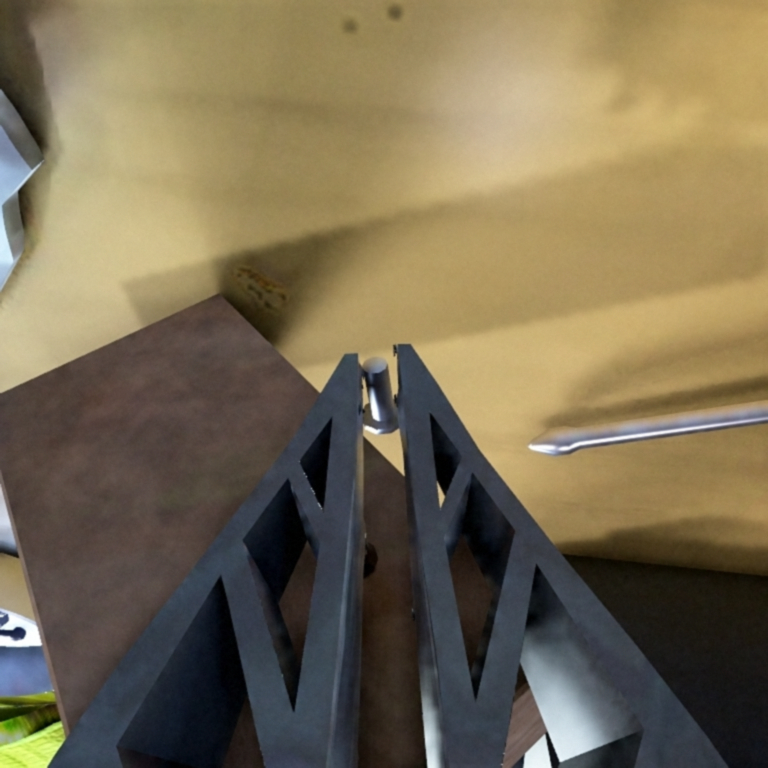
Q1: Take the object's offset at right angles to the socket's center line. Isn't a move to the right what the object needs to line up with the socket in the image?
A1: No

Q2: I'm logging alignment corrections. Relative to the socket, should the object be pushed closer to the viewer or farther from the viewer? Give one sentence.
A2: It should be pushed closer to the viewer.
